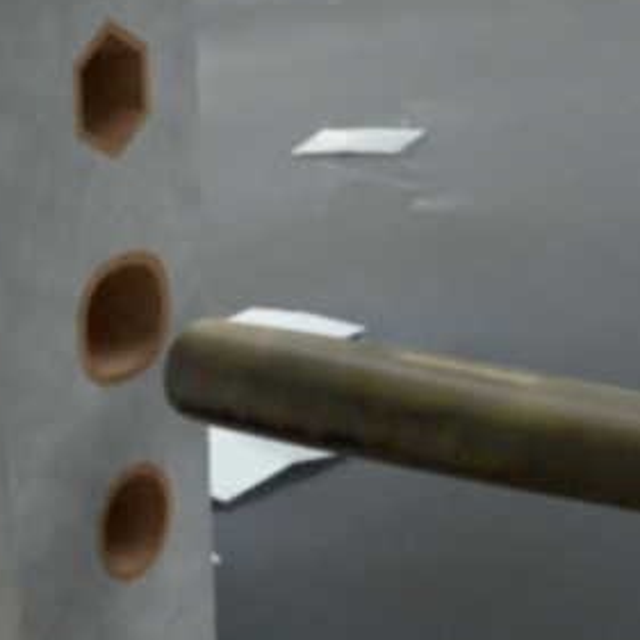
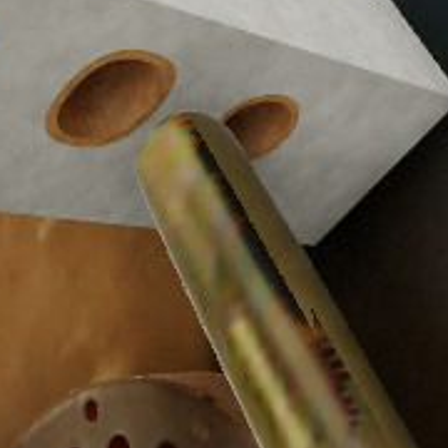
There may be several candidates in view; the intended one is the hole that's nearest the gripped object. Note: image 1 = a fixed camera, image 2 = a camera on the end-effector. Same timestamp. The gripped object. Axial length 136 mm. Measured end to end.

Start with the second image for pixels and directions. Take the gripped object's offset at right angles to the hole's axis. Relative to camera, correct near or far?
Near
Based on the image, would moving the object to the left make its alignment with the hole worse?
No
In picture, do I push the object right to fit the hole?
No
